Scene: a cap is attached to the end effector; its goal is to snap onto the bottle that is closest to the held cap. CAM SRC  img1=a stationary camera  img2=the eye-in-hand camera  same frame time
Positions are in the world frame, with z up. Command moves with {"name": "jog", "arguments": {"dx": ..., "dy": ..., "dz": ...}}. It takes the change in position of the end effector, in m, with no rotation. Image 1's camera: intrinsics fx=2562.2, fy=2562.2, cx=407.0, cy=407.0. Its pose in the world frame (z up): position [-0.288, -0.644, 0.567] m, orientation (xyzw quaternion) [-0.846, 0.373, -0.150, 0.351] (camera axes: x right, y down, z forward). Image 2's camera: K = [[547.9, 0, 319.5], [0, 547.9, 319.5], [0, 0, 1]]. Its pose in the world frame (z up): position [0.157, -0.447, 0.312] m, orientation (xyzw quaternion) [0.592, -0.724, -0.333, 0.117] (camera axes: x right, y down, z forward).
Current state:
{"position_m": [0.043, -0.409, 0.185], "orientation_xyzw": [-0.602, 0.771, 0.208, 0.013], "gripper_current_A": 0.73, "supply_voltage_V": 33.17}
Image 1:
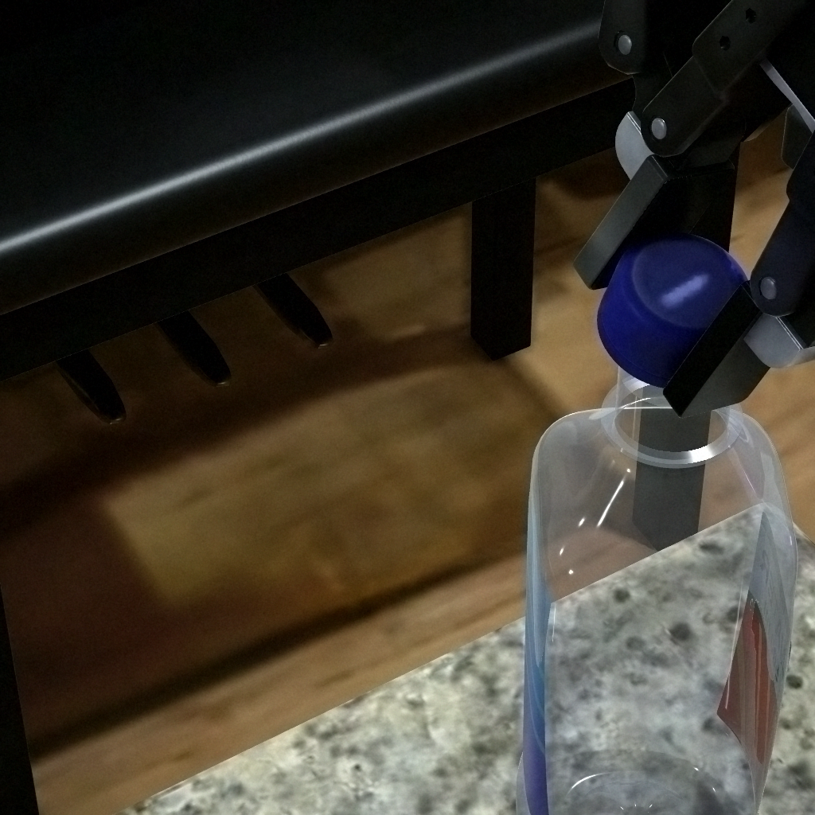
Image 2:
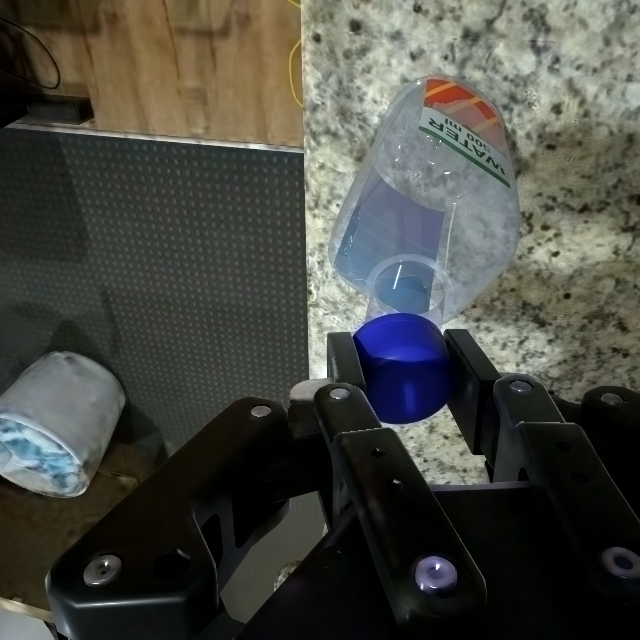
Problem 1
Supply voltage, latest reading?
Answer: 33.17 V
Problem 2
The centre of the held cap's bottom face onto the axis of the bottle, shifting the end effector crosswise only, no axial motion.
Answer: {"name": "jog", "arguments": {"dx": 0.003, "dy": -0.002, "dz": 0.000}}
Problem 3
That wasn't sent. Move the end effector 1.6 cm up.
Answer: {"name": "jog", "arguments": {"dx": 0.000, "dy": 0.000, "dz": 0.016}}
